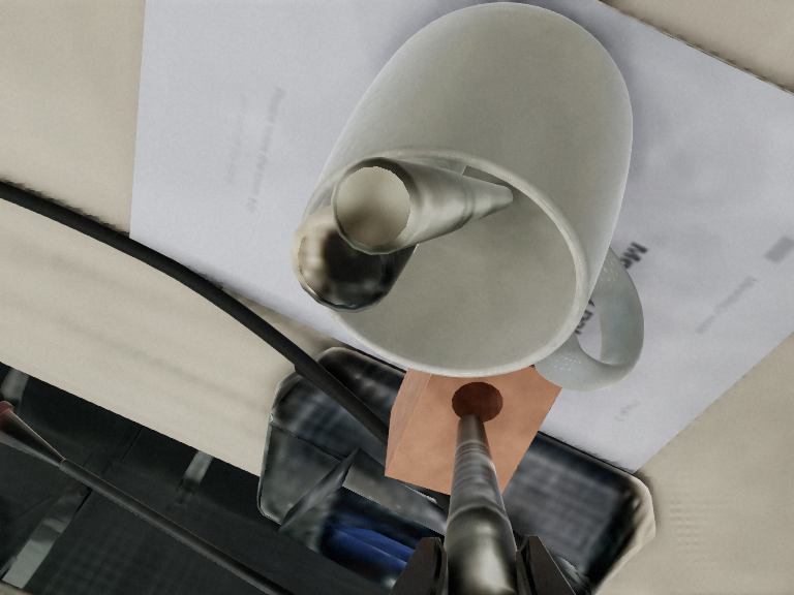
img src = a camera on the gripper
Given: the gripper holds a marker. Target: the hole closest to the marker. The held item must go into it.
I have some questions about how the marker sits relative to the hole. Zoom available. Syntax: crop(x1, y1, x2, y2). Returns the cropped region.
crop(360, 330, 560, 530)
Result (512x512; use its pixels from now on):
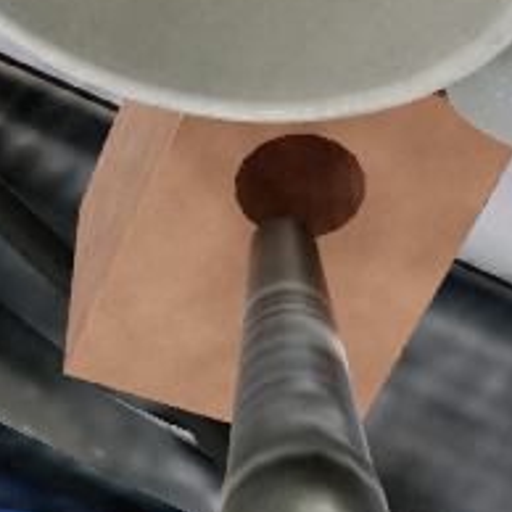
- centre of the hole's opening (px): (300, 187)
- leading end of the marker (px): (282, 244)
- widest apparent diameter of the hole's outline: 132 px
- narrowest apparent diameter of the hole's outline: 105 px
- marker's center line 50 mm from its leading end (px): (294, 405)
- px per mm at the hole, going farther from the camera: 5.6
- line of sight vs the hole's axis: 37°
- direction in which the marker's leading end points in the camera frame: [0.07, -0.21, 0.97]
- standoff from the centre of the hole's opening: 3.9 mm
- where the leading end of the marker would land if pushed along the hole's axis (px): (281, 227)

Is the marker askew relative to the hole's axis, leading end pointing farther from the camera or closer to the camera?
farther

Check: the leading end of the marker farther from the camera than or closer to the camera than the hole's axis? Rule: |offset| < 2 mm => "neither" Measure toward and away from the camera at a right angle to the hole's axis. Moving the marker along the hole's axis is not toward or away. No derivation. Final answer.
farther

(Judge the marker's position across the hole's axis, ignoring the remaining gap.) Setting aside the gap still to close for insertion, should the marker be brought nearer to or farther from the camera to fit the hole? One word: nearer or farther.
nearer
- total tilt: 17°
